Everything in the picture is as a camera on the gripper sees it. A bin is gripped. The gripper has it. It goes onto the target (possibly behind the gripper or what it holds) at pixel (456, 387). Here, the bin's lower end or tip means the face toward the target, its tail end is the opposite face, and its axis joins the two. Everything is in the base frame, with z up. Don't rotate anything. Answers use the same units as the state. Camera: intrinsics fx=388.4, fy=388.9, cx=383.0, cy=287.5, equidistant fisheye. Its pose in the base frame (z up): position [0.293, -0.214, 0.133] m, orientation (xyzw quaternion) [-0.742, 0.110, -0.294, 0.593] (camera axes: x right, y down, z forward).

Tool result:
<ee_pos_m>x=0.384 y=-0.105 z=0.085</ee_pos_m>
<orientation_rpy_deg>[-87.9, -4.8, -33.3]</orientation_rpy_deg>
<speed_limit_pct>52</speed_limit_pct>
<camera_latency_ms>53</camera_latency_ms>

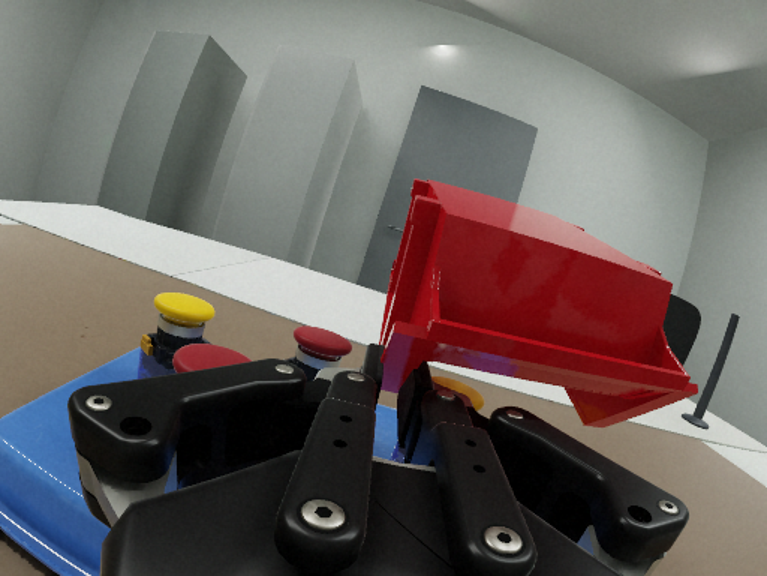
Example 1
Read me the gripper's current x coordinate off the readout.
0.384
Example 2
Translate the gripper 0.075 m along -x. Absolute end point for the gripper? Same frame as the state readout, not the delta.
x=0.309 y=-0.105 z=0.085
